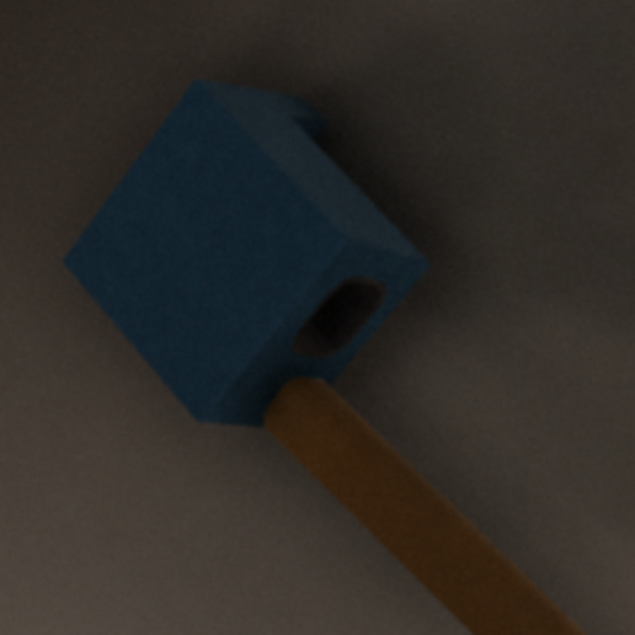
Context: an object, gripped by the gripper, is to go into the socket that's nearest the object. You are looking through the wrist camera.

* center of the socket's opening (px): [339, 318]
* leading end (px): [288, 398]
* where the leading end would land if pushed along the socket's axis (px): [280, 389]
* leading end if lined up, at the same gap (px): [348, 327]
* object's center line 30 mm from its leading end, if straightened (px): [478, 615]
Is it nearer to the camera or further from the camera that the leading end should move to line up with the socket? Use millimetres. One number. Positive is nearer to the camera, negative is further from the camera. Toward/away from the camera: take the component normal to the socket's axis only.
3.2
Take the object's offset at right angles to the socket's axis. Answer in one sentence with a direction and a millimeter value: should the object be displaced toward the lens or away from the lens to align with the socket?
It should be displaced 3.2 mm toward the lens.
